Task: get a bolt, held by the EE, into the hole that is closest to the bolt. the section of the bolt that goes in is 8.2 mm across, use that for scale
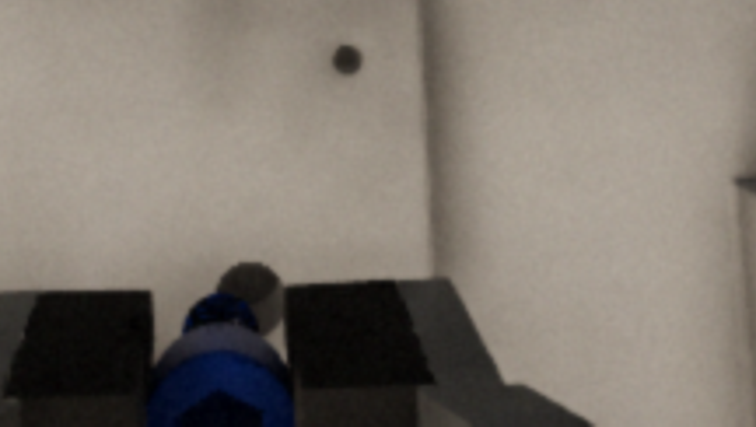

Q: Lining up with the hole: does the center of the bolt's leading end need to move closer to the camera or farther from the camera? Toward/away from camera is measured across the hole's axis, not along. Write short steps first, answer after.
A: Leading end at (220, 334), hole at (250, 300)
Gap along the axis ≈ 17.6 mm
Pushed straight in, it lands at (217, 266)
Its miss has a component of 36.9 px closer to the camera
Scale that way ≈ 8.37 px/mm
Offset = 36.9 / 8.37 = 4.4 mm
=> Farther
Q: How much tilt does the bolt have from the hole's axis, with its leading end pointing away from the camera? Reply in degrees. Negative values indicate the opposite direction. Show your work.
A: If it were straight, the bolt would be seen about 25° from end-on
It's seen about 15° from end-on
Its rear end leans 25 - 15 = 10° closer to the camera, so its leading end points farther from the camera
=> +10
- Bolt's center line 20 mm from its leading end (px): (220, 406)
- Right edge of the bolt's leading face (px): (259, 330)
